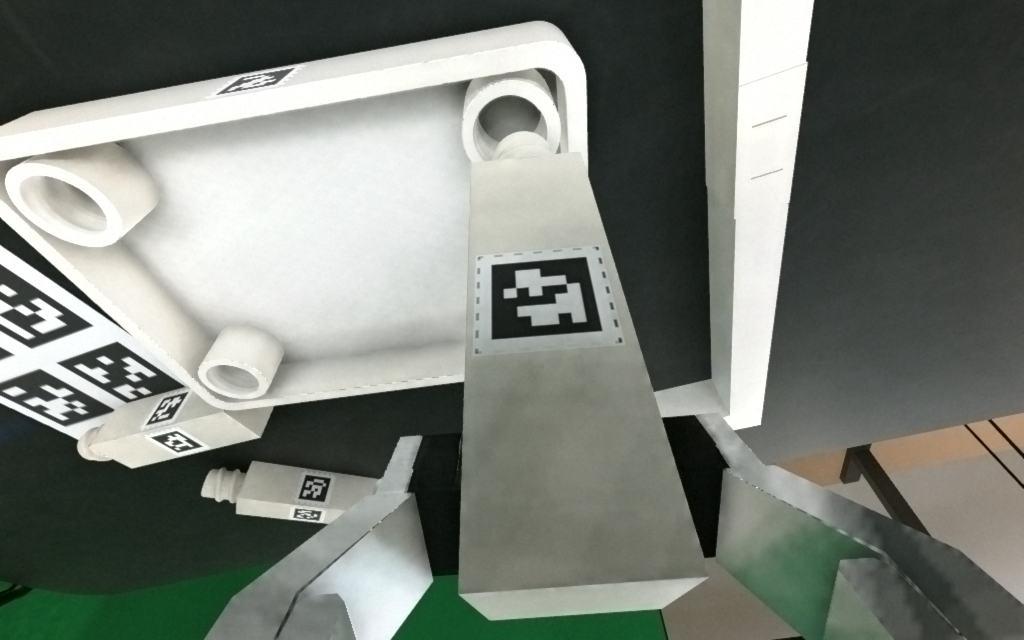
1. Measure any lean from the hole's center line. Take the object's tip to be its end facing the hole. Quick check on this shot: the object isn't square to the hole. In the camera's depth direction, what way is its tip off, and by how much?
Toward the camera, 6°
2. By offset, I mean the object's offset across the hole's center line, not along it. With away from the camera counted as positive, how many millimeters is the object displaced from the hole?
7.5 mm
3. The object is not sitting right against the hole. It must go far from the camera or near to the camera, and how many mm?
Near to the camera, by 7.5 mm.
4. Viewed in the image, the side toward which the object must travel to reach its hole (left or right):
Left
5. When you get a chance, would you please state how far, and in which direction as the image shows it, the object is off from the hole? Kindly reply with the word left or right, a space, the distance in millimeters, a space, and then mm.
right 3.0 mm
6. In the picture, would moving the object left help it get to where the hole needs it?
Yes
